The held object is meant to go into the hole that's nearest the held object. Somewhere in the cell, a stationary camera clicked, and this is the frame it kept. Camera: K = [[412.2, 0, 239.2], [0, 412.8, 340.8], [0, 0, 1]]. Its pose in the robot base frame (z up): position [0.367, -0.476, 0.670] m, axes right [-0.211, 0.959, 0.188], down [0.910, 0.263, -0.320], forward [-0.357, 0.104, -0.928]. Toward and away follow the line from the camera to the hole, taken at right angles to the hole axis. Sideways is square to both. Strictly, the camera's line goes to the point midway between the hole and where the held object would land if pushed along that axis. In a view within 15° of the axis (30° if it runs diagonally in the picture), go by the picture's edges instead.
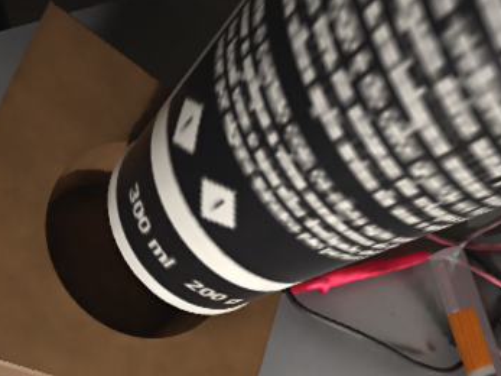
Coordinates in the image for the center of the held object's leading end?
[197, 225]

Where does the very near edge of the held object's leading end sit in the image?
[129, 267]

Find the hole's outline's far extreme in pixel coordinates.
[219, 199]

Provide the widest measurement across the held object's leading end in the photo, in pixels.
192 px

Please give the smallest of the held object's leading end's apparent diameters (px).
142 px

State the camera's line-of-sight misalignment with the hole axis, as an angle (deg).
25.7 degrees

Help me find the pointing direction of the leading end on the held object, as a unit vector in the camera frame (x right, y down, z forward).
[-0.60, 0.16, 0.78]

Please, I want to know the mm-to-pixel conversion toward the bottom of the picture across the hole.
3.7

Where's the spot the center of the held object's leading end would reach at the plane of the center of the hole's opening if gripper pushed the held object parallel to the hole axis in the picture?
[191, 229]

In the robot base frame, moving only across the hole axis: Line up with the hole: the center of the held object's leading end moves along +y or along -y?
-y

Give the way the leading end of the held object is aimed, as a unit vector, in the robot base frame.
[0.00, -0.46, -0.89]

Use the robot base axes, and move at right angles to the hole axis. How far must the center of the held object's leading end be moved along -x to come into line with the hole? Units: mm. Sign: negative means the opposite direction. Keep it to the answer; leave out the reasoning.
-9.4

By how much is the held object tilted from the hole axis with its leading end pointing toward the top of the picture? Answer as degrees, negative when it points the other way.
-3.2

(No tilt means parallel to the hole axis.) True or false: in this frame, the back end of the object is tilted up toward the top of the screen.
True

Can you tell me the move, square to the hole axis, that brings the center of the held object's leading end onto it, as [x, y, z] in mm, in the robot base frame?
[9.4, -9.2, 2.7]

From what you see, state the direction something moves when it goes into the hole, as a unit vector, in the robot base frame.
[-0.15, -0.42, -0.89]

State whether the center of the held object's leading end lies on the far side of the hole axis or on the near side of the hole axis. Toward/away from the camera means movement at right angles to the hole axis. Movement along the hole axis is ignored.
far side

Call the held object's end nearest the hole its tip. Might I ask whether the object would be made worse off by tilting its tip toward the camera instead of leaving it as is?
Yes
